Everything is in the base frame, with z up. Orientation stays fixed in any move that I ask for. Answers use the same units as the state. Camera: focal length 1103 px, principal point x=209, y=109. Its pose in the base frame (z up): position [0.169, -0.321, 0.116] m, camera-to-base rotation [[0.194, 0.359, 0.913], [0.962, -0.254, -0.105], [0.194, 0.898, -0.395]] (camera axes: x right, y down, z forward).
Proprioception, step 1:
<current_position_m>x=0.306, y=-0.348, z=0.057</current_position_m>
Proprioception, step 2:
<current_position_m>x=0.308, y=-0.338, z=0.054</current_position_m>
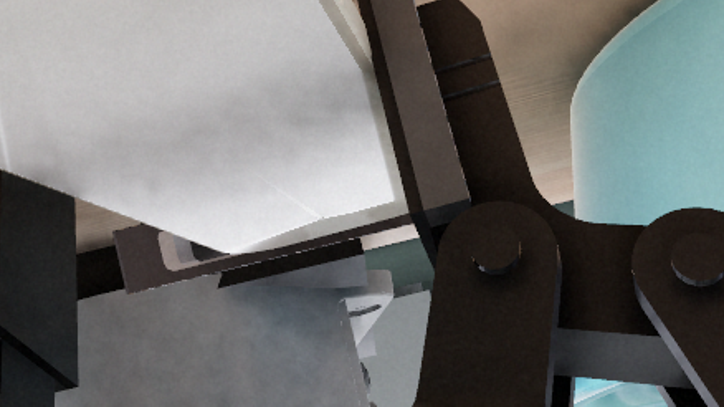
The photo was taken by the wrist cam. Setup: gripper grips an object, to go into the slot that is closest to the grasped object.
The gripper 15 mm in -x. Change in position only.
x=-0.015, y=0.000, z=0.000
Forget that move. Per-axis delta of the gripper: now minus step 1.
x=0.002, y=0.010, z=-0.003
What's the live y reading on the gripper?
-0.338 m
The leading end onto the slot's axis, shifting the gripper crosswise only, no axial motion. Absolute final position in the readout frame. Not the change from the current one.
x=0.307, y=-0.352, z=0.052
